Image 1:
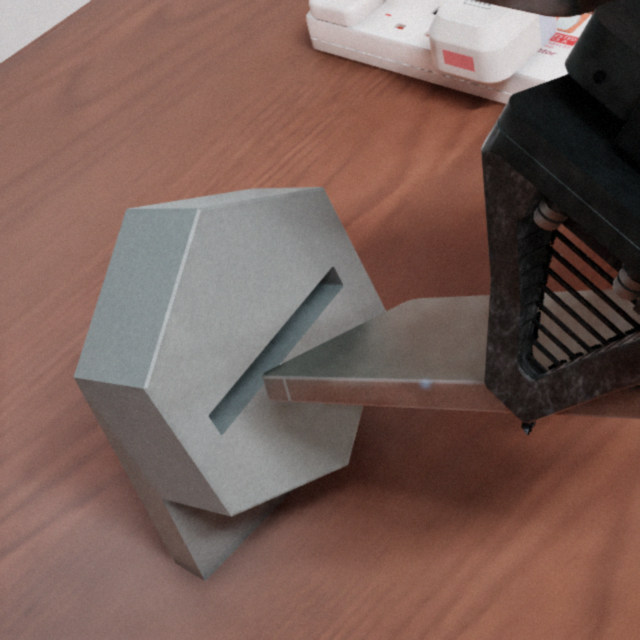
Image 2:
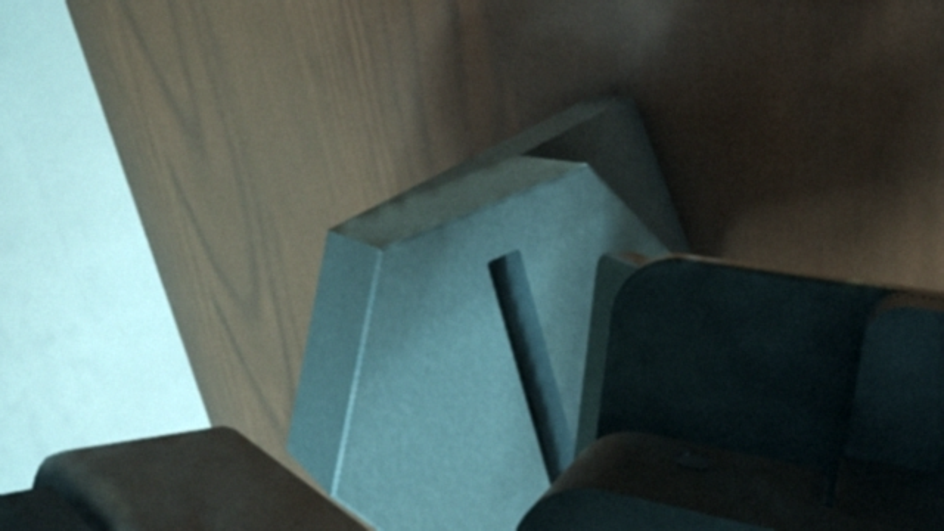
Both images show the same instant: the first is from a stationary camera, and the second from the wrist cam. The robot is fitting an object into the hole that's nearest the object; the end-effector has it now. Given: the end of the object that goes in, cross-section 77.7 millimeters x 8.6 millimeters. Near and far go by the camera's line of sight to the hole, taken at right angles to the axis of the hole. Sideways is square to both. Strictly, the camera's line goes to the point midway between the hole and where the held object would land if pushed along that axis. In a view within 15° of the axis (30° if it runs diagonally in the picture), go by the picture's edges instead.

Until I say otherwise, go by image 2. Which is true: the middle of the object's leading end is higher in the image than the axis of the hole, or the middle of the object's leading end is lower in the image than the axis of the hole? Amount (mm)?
3.0 mm higher
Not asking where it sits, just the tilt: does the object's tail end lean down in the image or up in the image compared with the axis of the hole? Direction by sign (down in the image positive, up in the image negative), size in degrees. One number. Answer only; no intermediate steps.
6
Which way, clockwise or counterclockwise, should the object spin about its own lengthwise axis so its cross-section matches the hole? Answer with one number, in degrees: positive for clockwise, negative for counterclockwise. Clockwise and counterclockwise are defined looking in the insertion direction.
-22
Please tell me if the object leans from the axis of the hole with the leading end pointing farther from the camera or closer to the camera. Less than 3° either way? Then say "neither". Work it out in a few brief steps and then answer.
Leading end at [594, 406]
10 mm back along its center line: [613, 420]
If it were straight, that would be at [618, 418]
The difference has a component of 2.5 px closer to the camera
At about 3.43 px/mm, that's 2.5 / 3.43 = 0.7 mm
Its tail end leans asin(0.7 / 10) = 4° that way, so its leading end points farther from the camera
So: Farther
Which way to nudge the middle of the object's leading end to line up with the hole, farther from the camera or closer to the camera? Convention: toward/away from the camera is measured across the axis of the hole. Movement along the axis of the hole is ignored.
Farther
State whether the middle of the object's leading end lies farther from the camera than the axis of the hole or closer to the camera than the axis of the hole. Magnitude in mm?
2.5 mm closer
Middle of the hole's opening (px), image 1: [279, 346]
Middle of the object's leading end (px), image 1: [341, 346]
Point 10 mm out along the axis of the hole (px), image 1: [300, 349]
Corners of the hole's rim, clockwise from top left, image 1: [333, 265], [343, 285], [221, 436], [208, 415]
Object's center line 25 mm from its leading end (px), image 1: [394, 346]
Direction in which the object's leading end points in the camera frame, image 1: [-0.68, 0.02, 0.74]
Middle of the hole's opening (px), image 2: [541, 393]
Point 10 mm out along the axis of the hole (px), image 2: [561, 403]
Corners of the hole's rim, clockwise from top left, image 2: [486, 262], [519, 248], [591, 511], [562, 528]
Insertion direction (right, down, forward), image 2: [-0.45, -0.15, 0.88]
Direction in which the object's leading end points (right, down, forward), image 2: [-0.34, -0.20, 0.92]
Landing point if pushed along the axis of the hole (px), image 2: [539, 379]
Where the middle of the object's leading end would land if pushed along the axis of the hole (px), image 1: [286, 340]
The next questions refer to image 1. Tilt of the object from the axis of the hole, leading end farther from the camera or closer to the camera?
Farther
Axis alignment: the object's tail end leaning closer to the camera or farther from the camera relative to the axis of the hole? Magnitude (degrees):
5° closer
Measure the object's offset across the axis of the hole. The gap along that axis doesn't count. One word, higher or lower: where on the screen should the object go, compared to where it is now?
lower
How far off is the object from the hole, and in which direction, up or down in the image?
2.4 mm up
